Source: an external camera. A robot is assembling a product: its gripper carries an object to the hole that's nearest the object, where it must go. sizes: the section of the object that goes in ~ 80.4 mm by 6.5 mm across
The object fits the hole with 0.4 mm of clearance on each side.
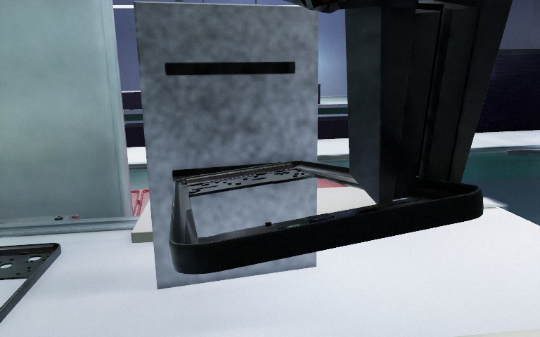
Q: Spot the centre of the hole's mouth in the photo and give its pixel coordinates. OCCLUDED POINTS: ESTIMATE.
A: (236, 171)

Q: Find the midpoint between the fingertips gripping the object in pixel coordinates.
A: (402, 174)

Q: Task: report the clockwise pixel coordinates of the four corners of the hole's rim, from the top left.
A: (172, 170), (295, 161), (295, 171), (173, 181)

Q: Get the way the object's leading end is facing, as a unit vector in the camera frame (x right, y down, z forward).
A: [-0.22, -0.06, 0.97]

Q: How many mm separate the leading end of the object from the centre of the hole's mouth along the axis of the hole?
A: 9 mm

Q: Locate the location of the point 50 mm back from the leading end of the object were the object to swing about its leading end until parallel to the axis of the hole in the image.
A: (258, 195)

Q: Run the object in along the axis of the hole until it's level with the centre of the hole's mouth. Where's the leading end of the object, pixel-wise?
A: (236, 171)

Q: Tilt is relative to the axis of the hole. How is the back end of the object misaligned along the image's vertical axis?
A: Tilted up

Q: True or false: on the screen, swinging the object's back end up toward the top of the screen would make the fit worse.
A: True

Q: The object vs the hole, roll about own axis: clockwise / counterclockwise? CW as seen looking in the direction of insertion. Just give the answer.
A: counterclockwise

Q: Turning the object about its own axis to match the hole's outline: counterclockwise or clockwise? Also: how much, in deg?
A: clockwise, 5°

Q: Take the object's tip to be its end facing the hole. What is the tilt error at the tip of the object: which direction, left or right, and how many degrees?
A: Right, 3°

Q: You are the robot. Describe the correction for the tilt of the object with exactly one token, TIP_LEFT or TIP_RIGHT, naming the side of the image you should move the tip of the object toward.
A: TIP_LEFT
